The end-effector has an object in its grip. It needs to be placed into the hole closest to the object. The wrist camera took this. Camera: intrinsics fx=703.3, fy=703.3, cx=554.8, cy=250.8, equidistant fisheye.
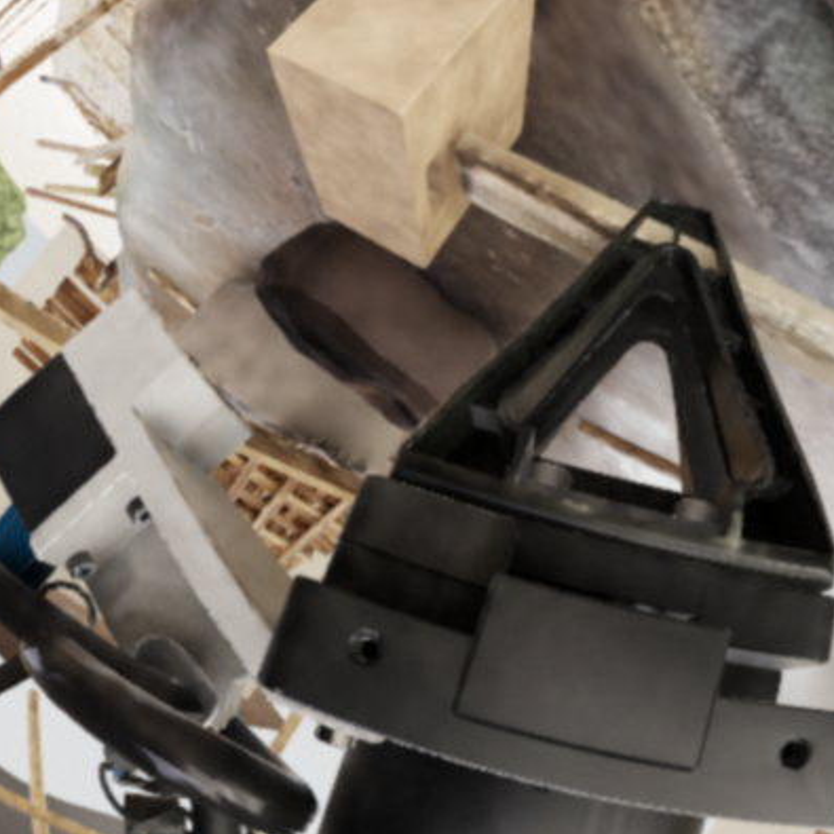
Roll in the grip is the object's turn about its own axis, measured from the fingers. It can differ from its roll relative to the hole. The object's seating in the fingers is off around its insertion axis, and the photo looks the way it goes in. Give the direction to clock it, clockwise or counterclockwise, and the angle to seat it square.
clockwise, 6°

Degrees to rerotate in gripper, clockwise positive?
+6°

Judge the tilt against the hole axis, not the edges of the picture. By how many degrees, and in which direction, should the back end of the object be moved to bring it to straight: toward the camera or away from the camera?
7°, away from the camera

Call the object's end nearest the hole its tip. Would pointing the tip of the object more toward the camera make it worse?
No

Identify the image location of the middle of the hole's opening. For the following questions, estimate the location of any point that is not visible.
[436, 186]

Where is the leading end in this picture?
[466, 167]

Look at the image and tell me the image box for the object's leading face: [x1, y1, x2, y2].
[454, 132, 477, 198]

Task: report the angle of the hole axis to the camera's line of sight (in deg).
71

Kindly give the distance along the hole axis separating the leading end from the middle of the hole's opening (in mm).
4

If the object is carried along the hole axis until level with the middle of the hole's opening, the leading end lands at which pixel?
[450, 159]
